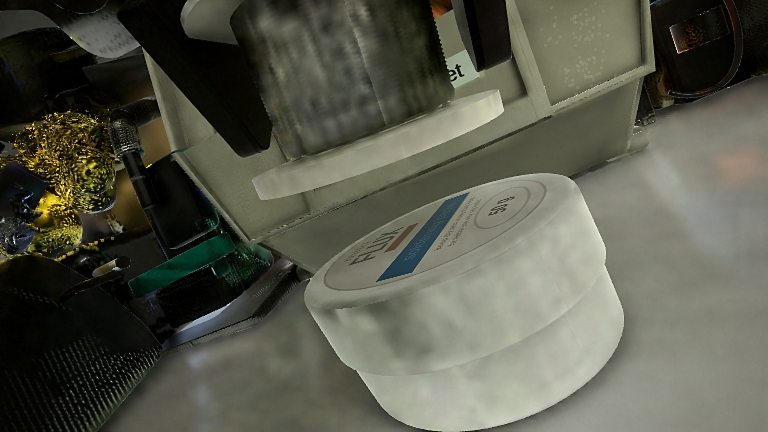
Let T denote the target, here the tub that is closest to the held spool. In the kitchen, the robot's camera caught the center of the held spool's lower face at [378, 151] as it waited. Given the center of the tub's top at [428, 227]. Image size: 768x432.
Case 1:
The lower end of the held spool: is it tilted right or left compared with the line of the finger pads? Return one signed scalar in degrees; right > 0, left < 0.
0
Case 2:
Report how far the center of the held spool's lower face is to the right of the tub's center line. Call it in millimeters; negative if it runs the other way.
-3.4
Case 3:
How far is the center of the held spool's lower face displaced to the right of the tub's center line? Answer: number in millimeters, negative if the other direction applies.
-3.4
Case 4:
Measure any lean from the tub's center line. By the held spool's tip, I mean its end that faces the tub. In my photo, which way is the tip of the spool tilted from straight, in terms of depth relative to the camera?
Away from the camera
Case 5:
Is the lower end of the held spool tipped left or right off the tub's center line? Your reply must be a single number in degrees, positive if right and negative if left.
-4
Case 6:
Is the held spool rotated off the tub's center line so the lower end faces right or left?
Left
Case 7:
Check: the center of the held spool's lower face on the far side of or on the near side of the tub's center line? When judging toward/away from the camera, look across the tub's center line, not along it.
Near side
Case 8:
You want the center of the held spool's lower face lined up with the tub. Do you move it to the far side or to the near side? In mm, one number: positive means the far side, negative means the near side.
3.3
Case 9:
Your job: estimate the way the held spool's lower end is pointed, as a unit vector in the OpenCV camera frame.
[0.34, 0.91, 0.24]
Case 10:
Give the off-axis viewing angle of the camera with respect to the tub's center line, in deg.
77
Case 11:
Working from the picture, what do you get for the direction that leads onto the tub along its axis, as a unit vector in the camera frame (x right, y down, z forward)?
[0.41, 0.90, 0.15]
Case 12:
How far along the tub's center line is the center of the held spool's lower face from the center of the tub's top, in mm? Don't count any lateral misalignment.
20.5 mm
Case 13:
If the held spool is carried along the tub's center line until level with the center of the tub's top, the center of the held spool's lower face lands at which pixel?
[416, 236]
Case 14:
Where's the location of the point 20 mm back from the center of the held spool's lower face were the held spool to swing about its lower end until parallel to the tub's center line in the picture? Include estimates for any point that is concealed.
[339, 63]
